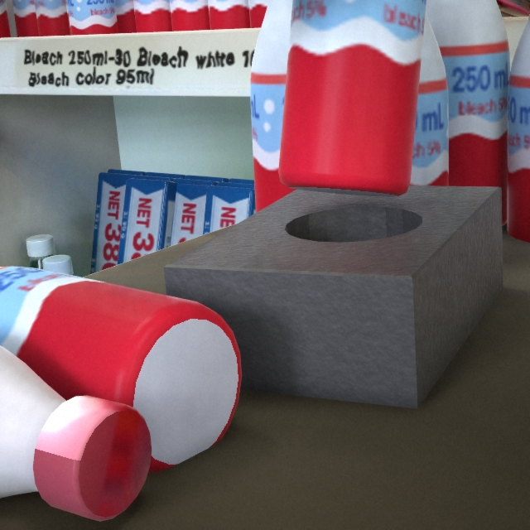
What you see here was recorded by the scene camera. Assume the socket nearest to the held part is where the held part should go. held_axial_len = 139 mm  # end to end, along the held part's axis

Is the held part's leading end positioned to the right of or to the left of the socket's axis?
Left
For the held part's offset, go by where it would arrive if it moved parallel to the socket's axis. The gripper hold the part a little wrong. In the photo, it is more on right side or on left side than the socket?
Left side
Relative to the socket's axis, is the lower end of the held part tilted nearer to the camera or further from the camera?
Nearer
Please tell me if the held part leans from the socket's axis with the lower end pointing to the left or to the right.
Left
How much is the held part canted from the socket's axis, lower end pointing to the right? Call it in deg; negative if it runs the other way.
-8.1
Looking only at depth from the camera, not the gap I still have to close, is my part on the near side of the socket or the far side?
It's on the far side.
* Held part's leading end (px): (343, 191)
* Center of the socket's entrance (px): (353, 223)
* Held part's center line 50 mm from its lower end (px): (355, 45)
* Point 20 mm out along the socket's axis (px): (350, 164)
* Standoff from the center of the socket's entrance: 8 mm
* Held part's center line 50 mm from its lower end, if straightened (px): (334, 44)
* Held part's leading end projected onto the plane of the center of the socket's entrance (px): (344, 215)
